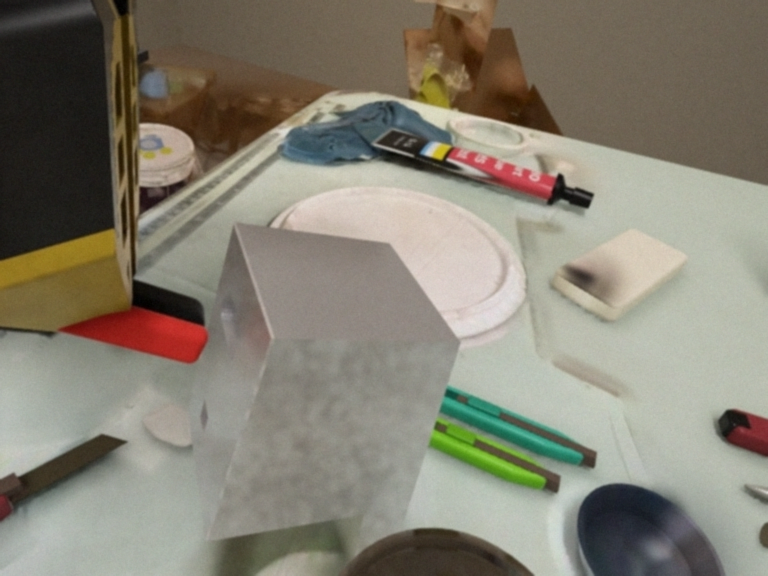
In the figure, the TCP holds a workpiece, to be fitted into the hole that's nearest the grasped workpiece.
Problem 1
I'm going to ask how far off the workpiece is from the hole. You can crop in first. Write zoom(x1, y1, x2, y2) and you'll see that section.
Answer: zoom(100, 210, 270, 380)
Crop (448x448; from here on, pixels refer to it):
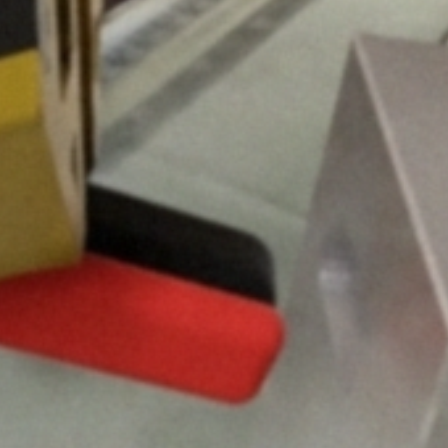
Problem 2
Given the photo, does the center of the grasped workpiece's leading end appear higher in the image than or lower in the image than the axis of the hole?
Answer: Lower
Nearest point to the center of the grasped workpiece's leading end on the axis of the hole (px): (273, 292)
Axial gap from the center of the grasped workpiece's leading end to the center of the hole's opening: 6.7 mm
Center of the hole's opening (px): (342, 295)
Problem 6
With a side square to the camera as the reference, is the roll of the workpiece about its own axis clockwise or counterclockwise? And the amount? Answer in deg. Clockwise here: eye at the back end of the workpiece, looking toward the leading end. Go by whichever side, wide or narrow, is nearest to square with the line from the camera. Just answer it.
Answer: 30.7° clockwise
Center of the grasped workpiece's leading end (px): (270, 322)
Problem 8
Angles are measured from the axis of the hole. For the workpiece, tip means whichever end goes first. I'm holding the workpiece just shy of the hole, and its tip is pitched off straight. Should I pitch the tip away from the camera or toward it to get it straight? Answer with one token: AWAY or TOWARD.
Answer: TOWARD
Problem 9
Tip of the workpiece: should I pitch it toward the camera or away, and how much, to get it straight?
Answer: Toward, 2.3°
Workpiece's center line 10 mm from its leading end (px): (166, 293)
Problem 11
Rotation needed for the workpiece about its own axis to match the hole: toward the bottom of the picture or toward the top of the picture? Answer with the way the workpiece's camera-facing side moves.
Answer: Down
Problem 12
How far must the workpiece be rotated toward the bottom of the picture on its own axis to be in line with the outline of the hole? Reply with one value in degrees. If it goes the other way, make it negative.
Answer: 6.4
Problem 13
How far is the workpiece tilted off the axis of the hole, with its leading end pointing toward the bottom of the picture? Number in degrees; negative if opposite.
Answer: 14.7
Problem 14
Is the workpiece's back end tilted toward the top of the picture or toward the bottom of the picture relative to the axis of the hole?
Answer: Up
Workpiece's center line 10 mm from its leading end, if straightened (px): (160, 320)
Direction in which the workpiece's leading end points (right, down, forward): [0.80, 0.32, 0.50]
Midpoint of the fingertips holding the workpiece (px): (13, 245)
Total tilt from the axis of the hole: 14.8°
